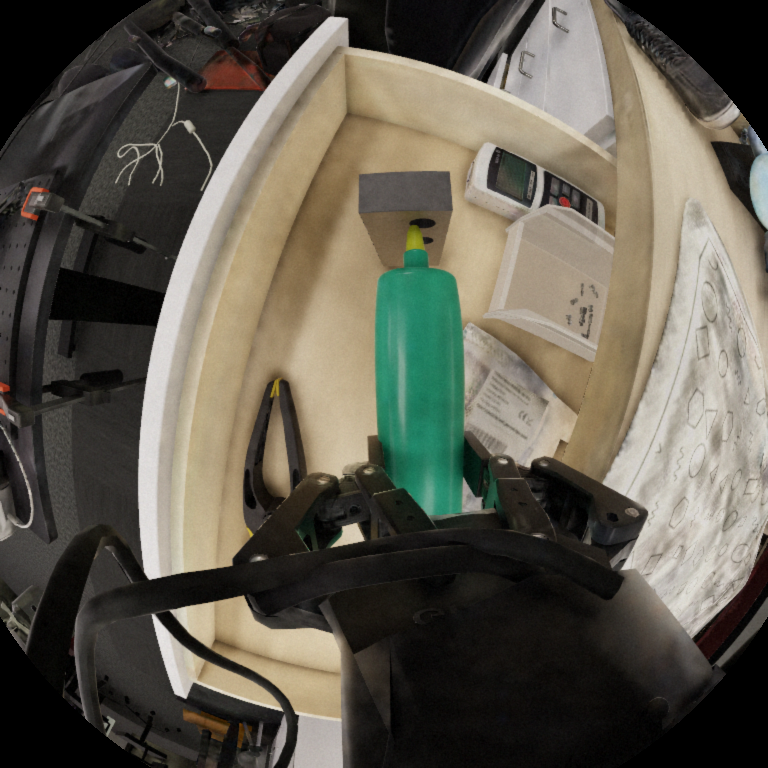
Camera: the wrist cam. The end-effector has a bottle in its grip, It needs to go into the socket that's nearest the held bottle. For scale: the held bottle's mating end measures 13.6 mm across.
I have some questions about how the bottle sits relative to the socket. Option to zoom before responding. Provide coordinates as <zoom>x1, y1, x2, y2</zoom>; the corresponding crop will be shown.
<zoom>340, 200, 460, 320</zoom>
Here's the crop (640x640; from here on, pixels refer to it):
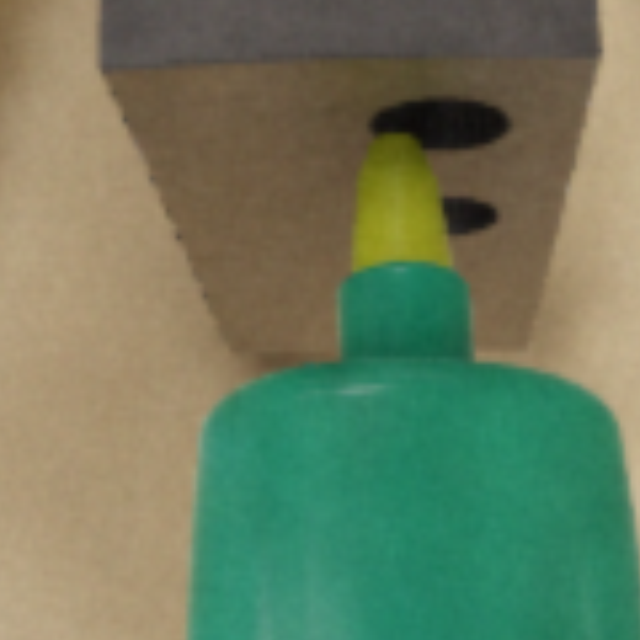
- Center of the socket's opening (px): (440, 125)
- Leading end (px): (394, 142)
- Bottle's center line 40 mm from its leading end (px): (413, 499)
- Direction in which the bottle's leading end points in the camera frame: [-0.03, -1.00, -0.02]
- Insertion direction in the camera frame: [-0.01, -0.99, -0.11]
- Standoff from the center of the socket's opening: 2.8 mm
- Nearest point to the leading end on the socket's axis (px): (441, 148)
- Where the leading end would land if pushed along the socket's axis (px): (393, 118)
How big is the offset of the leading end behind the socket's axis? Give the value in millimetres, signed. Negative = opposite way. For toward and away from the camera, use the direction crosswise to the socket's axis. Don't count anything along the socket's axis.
-2.1
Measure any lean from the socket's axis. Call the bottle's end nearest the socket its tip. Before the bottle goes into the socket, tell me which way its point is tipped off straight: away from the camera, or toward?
Away
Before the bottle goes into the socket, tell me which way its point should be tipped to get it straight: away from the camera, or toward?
Toward
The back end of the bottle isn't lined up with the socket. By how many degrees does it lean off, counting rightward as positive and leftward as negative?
+2°
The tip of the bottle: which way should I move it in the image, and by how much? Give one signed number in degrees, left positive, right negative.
-2°
